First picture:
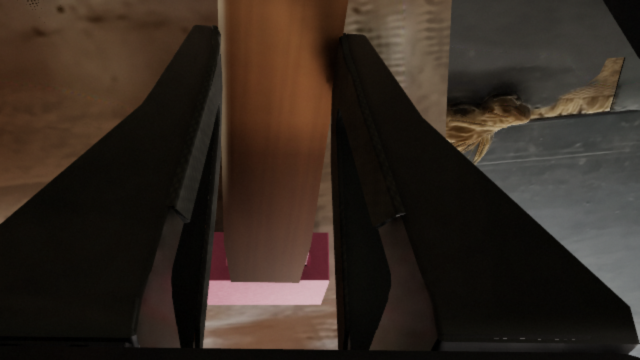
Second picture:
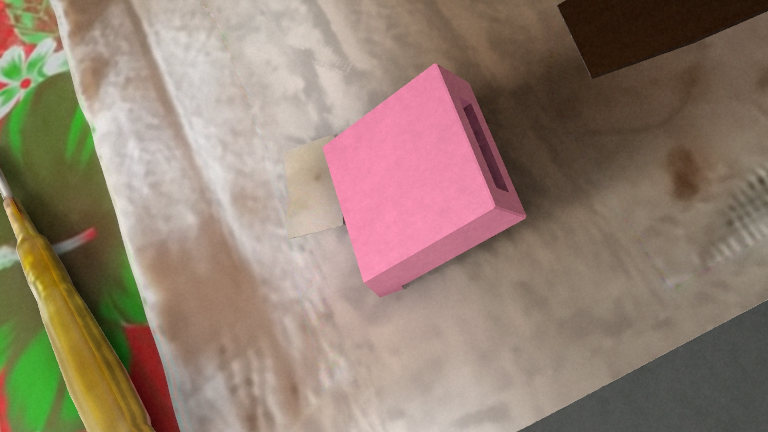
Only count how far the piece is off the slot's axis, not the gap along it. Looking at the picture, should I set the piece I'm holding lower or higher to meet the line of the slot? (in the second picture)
lower
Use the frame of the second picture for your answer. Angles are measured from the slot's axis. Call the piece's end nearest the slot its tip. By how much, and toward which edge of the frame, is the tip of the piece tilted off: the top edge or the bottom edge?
10° toward the top edge
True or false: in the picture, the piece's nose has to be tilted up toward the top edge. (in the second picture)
False
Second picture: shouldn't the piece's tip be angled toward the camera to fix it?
no
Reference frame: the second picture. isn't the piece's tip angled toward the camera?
yes
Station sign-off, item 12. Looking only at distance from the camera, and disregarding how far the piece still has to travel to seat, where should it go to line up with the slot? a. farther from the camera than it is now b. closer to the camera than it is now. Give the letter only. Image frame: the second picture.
a
